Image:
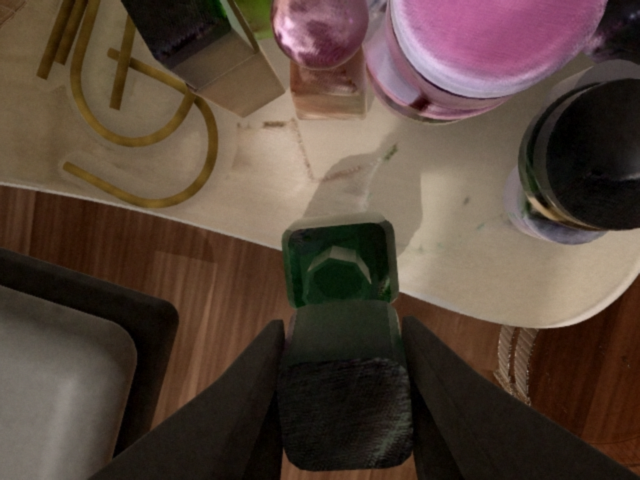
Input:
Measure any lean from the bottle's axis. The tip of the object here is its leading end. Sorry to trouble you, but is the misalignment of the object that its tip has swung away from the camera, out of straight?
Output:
No
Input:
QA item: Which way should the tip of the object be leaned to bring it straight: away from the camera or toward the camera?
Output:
The tip should be leaned 4° away from the camera.
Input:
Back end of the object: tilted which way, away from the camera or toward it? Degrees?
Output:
Away from the camera, 4°
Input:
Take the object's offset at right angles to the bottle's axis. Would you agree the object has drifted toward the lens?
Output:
No
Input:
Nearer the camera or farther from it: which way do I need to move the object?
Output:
Nearer the camera.
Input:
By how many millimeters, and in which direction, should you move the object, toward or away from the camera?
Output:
9.6 mm toward the camera
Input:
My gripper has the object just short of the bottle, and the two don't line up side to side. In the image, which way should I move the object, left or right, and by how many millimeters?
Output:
Left, 4.5 mm
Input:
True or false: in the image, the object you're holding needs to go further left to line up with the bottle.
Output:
True
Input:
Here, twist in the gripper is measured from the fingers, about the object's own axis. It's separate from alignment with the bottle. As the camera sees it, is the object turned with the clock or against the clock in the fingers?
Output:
against
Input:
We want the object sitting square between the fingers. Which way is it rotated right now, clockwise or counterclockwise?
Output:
Right now it's rotated counterclockwise, by 3°.
